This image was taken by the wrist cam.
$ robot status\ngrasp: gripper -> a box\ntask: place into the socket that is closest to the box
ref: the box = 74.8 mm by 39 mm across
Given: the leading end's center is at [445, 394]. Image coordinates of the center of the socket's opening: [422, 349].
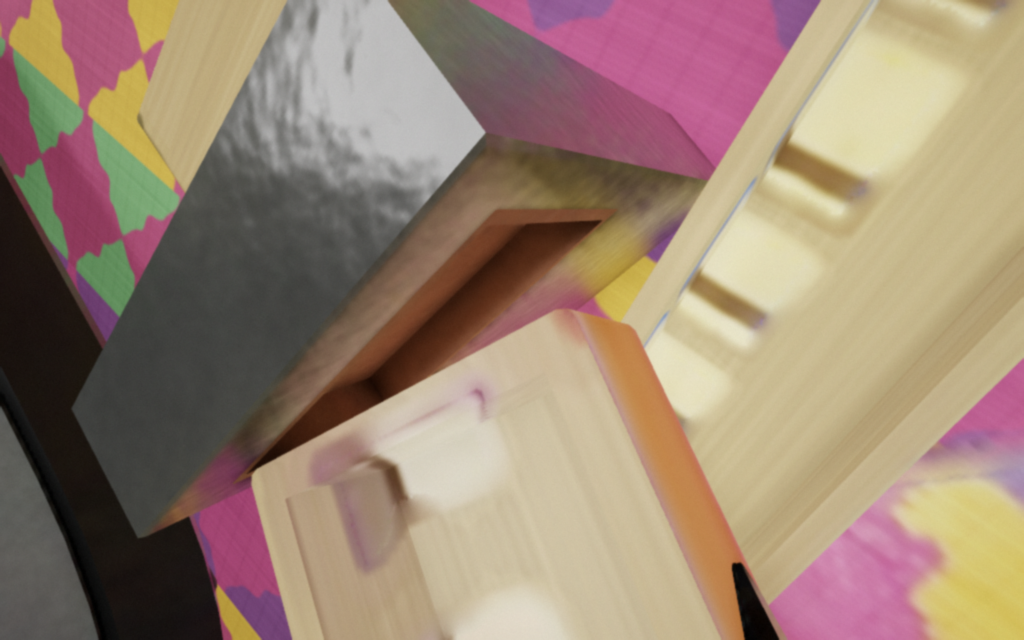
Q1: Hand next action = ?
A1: Swing the box's back end 12.6° right and 2.8° farther from the camera, pivoting on its leading end. Roll it 11.3° counterclockwise, as seen from its back end. Move the box 3 mm closer to the camera. Then push it straight in.

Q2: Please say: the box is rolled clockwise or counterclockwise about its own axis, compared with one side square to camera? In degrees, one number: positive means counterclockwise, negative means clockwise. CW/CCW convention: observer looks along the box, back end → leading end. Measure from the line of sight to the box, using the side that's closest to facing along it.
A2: +31.1

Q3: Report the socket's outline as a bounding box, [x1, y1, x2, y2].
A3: [245, 220, 603, 474]

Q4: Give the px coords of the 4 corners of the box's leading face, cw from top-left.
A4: [248, 472], [566, 302], [629, 321], [376, 446]

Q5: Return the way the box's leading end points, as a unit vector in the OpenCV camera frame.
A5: [-0.37, -0.89, 0.25]

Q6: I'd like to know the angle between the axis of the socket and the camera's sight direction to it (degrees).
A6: 77.3

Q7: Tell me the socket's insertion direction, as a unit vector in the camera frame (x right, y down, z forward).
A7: [-0.57, -0.81, 0.17]

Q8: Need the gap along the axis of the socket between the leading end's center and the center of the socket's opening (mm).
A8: 10

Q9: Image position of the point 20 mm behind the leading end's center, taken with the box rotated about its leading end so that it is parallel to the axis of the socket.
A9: [500, 476]

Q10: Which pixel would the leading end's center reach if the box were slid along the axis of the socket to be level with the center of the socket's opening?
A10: [419, 354]
